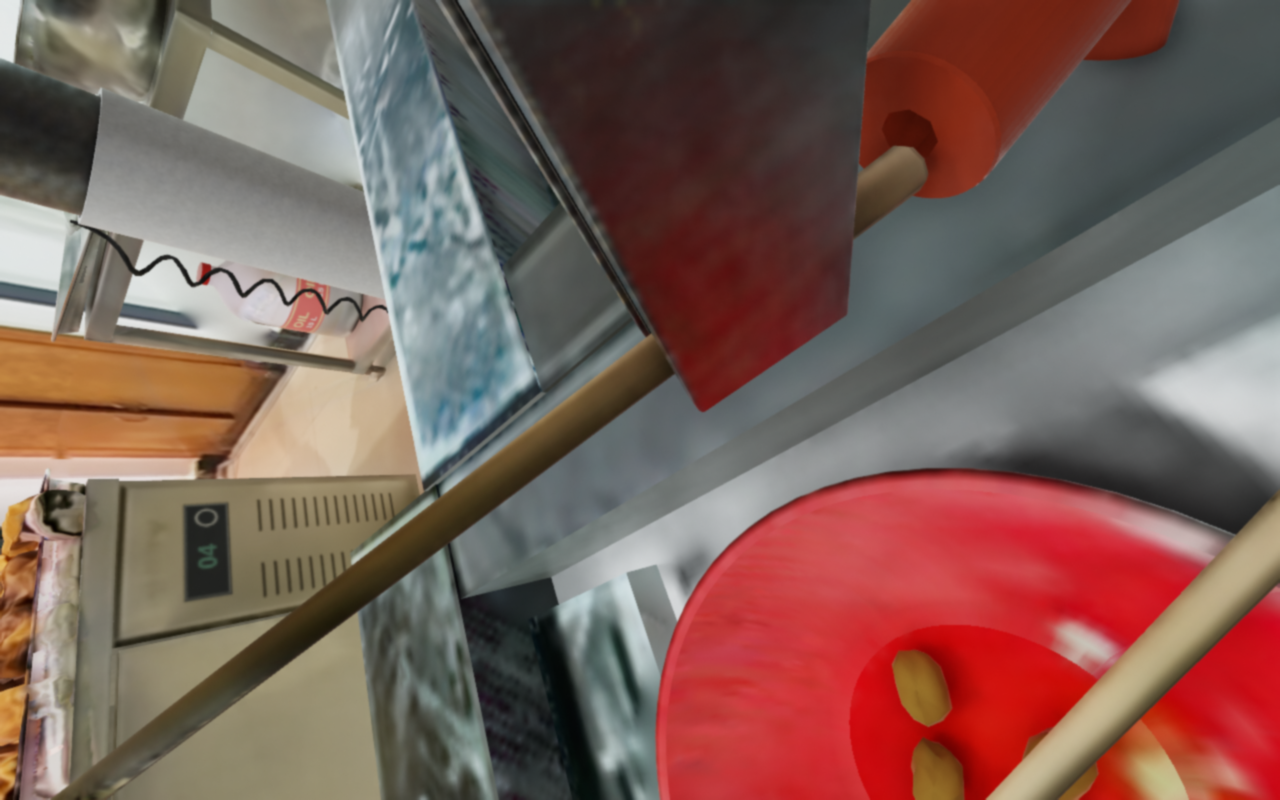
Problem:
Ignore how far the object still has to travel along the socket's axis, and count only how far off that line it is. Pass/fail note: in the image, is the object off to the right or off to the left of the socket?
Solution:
Off to the right

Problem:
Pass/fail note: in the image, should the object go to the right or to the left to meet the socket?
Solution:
To the left

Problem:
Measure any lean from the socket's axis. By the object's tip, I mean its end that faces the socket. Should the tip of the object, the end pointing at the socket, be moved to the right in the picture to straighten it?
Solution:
No

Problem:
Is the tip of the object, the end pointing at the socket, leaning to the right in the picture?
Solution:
Yes

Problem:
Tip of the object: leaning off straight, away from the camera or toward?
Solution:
Toward

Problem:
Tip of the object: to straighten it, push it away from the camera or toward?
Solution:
Away

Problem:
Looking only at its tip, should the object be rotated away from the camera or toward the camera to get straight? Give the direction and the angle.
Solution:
Away from the camera, 7°
